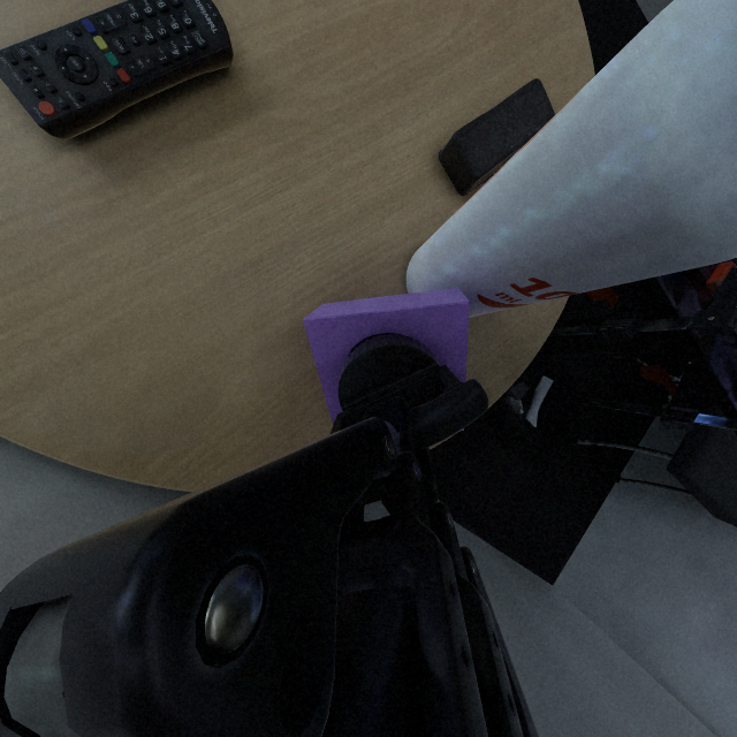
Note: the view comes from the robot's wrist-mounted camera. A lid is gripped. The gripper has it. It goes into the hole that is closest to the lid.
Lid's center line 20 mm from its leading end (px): [392, 395]
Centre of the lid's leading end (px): [390, 380]
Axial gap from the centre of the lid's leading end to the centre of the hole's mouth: 6 mm
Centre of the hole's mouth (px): [389, 378]
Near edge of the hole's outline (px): [396, 333]

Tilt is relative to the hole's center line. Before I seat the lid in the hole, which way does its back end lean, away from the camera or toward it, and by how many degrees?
Toward the camera, by 4 degrees.

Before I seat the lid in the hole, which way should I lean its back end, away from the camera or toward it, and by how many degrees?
Away from the camera, by 4 degrees.

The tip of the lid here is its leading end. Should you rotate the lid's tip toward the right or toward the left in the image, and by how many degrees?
Toward the right, 6°

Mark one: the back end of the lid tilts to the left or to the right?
right
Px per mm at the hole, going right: 1.4
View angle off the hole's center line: 32°
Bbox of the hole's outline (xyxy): [342, 332, 439, 416]

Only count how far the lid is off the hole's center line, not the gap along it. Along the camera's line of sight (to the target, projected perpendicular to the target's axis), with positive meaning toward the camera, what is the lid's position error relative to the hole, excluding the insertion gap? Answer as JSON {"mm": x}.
{"mm": 2}

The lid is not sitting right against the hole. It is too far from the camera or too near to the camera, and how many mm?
Too near to the camera, by 2 mm.
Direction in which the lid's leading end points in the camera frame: [0.05, -0.43, 0.90]
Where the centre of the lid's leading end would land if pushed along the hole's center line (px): [391, 376]
